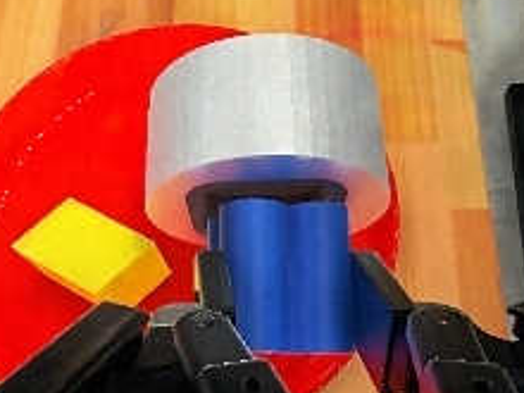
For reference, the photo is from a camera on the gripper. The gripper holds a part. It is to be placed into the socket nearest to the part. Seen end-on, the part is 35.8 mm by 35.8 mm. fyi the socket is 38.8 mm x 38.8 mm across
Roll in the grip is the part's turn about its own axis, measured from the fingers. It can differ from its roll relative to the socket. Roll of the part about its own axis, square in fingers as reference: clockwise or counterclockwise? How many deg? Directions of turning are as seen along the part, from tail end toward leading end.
clockwise, 8 degrees
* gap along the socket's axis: 4.7 mm
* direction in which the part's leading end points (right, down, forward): [0.01, -0.98, 0.20]

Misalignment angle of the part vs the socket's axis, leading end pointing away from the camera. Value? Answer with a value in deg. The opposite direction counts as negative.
-9

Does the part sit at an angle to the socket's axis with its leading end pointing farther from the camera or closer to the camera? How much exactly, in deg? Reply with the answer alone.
closer, 9 degrees
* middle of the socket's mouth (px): (264, 212)

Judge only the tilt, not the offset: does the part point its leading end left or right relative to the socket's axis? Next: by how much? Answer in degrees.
right, 1 degree

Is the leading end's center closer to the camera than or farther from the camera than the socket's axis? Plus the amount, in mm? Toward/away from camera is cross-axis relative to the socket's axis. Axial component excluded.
closer, 9.1 mm

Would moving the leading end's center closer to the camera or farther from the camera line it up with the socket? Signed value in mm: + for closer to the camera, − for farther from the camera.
-9.1
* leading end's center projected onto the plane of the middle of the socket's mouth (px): (273, 200)

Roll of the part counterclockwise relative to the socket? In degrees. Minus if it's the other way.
-15
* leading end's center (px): (274, 215)

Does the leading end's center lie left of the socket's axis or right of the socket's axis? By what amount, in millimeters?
right, 2.8 mm
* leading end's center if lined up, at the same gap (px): (265, 226)
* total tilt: 9 degrees
